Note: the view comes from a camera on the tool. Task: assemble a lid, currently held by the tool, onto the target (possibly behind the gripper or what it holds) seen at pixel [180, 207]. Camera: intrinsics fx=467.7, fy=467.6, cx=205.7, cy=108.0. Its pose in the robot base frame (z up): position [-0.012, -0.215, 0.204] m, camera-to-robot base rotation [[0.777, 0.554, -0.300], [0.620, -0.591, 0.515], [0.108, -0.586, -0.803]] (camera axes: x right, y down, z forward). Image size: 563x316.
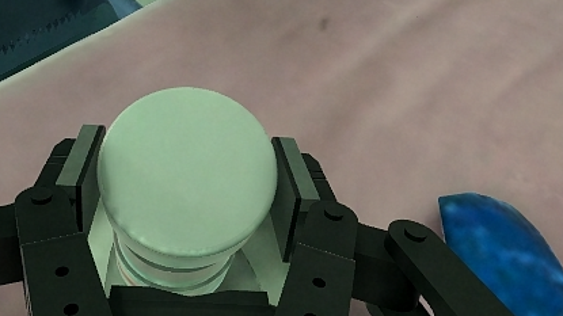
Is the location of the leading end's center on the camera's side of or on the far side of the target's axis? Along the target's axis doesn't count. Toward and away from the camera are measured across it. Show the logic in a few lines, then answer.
Leading end at (185, 184), target at (180, 207)
Gap along the axis ≈ 9.6 mm
Pushed straight on, it lands at (183, 196)
Its miss has a component of 11.2 px away from the camera
Scale that way ≈ 2.61 px/mm
Offset = 11.2 / 2.61 = 4.3 mm
Answer: far side

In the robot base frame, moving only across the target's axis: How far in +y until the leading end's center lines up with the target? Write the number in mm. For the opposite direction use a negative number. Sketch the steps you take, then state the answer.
Move right ≈ -0.4 mm, along [0.85, 0.53, 0.00]
Move away from the camera ≈ -4.3 mm, along [-0.53, 0.85, 0.00]
y: -0.4 × 0.53 + -4.3 × 0.85 = -3.9 mm
Answer: -3.9

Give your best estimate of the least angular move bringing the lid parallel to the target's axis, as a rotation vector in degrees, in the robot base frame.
[-6, -4, 0]

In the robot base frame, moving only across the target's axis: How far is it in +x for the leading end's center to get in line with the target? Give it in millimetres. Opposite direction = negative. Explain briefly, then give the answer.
Move right ≈ -0.4 mm, along [0.85, 0.53, 0.00]
Move away from the camera ≈ -4.3 mm, along [-0.53, 0.85, 0.00]
x: -0.4 × 0.85 + -4.3 × -0.53 = 1.9 mm
Answer: +1.9

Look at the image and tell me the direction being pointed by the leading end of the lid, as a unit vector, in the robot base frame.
[-0.08, 0.10, -0.99]

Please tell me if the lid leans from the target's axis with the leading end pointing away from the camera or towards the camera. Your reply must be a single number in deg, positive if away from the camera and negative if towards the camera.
+7

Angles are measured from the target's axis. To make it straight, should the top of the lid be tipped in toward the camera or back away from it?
It should be tipped 7 degrees back away from the camera.
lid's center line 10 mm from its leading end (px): (187, 173)
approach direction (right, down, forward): [-0.11, 0.59, 0.80]
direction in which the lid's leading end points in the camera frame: [-0.10, 0.48, 0.87]
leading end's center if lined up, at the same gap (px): (182, 195)
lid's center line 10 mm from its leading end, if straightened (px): (187, 169)
